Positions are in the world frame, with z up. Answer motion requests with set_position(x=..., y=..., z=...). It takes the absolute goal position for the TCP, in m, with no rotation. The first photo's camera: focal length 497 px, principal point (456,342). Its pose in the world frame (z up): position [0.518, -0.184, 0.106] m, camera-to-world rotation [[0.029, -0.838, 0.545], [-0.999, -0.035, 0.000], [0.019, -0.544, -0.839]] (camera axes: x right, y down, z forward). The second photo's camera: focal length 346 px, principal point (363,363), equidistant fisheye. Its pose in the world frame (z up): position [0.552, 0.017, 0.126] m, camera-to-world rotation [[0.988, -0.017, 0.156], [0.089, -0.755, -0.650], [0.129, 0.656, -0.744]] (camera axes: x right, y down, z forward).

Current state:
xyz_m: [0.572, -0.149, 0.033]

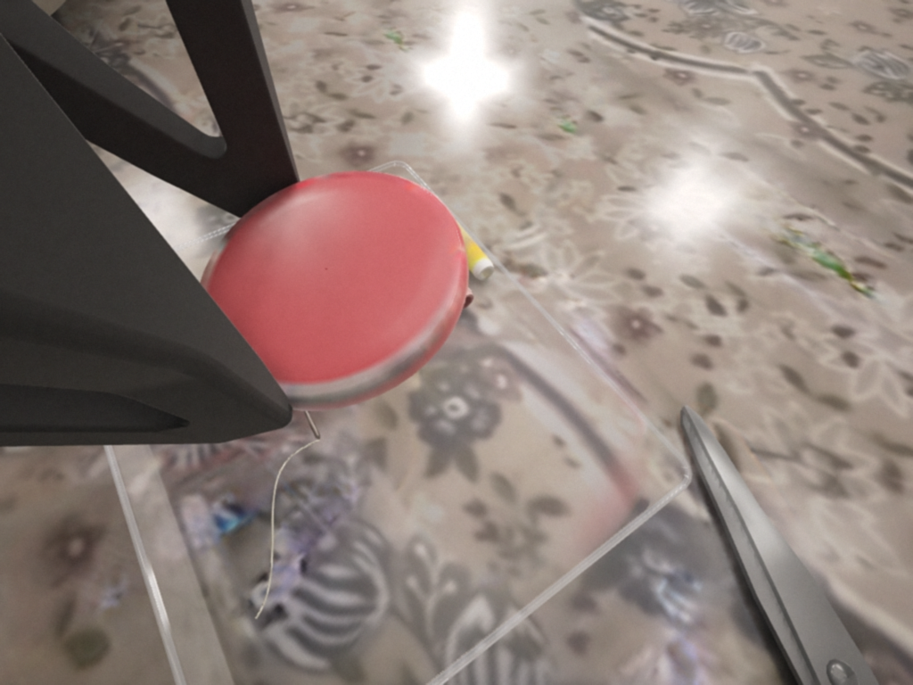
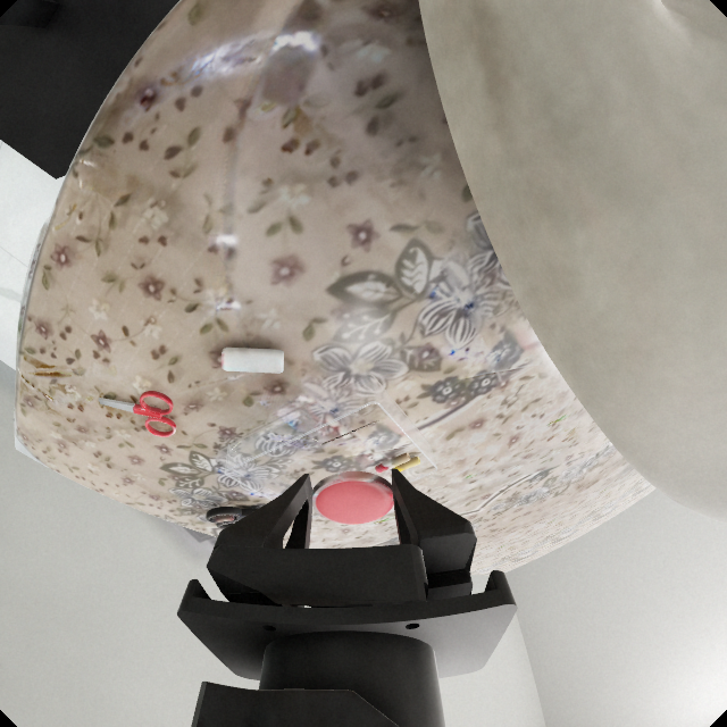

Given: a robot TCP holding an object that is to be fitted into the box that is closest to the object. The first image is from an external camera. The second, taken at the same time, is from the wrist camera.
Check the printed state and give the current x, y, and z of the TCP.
[0.572, -0.149, 0.033]
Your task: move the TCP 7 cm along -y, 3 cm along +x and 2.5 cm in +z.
set_position(x=0.602, y=-0.219, z=0.058)
